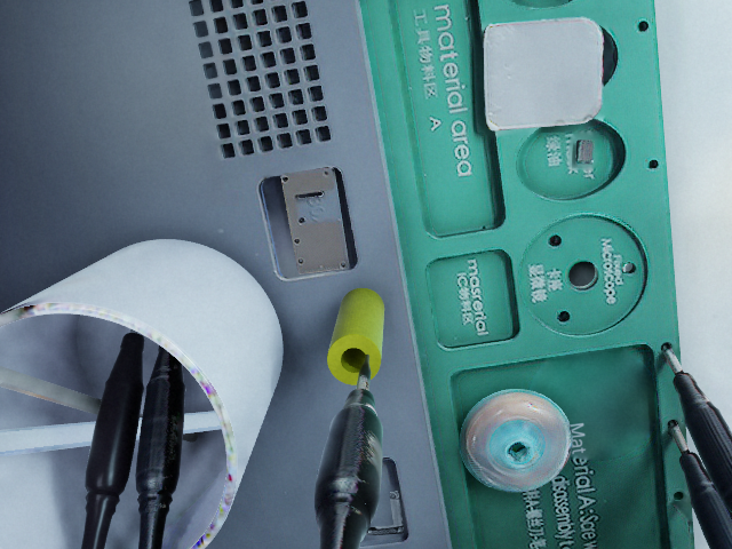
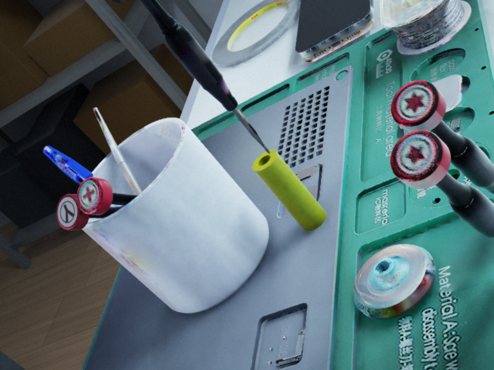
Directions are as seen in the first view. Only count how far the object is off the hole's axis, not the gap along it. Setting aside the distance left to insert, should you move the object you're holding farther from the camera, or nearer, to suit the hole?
Farther
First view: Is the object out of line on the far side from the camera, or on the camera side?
On the camera side, 2.9 mm.
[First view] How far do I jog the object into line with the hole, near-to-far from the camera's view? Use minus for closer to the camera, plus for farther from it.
+2.9 mm
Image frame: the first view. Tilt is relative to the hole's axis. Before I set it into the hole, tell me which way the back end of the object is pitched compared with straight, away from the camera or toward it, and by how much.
Toward the camera by 2°
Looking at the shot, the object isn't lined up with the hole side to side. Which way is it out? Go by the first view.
Right
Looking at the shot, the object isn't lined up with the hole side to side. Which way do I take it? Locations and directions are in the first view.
Left
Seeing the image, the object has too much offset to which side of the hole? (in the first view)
The right
